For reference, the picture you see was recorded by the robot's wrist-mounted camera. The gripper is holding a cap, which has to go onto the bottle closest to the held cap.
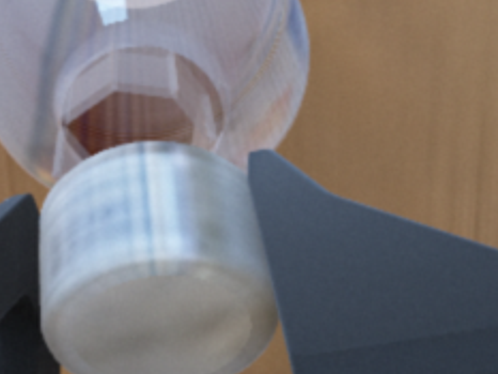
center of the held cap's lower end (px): (150,211)
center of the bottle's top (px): (133,157)
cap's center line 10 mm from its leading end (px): (155,270)
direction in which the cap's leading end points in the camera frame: [-0.03, -0.63, 0.77]
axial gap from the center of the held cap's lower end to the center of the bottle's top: 10.6 mm
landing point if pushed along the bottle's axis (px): (148,174)
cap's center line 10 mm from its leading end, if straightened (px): (152,251)

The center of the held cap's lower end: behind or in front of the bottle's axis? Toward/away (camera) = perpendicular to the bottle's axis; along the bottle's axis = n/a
behind

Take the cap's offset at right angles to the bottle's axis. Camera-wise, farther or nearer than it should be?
Farther

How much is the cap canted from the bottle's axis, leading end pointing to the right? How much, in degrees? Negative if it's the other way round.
-2

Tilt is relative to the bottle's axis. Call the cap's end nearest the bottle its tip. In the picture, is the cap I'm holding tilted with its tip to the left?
Yes

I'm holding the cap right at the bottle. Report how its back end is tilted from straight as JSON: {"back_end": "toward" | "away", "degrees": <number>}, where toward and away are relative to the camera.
{"back_end": "away", "degrees": 18}

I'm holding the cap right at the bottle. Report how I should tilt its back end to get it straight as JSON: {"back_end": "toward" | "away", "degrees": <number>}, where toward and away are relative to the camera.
{"back_end": "toward", "degrees": 18}
